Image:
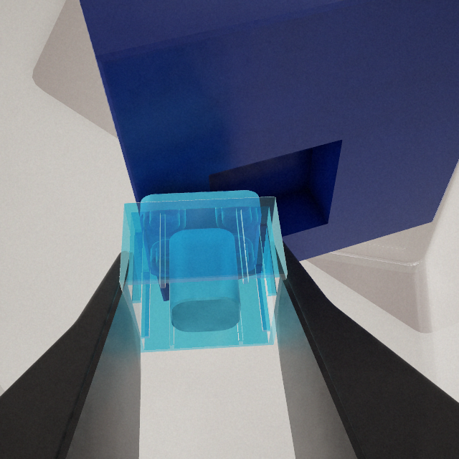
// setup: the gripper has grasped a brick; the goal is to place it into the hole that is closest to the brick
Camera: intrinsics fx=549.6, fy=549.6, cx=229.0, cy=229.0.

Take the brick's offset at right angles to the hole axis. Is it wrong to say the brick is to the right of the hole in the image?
Yes
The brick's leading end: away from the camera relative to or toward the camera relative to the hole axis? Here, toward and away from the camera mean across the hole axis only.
Toward
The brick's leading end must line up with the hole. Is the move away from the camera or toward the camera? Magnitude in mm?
10.4 mm away
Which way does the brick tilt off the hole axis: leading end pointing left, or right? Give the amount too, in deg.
13 degrees right
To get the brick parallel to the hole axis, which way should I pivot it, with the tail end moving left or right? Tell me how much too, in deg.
13 degrees right
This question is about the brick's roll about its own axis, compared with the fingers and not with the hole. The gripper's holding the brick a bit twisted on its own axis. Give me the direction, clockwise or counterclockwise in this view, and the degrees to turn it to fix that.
Counterclockwise, 2°
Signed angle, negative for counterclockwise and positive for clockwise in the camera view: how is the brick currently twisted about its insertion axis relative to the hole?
3°
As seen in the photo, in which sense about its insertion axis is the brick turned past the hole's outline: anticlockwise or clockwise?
clockwise
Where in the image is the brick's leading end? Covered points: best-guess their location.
(201, 227)
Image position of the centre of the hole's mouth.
(274, 202)
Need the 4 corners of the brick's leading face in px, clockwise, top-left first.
(138, 193), (259, 187), (253, 255), (150, 260)
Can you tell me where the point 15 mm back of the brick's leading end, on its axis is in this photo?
(203, 280)
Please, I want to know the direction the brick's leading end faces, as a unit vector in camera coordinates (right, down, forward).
[-0.07, -0.80, 0.60]
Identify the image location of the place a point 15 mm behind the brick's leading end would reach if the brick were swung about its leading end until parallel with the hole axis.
(219, 278)
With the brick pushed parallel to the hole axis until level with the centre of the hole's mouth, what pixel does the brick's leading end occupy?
(194, 209)
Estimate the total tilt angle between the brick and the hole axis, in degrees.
14
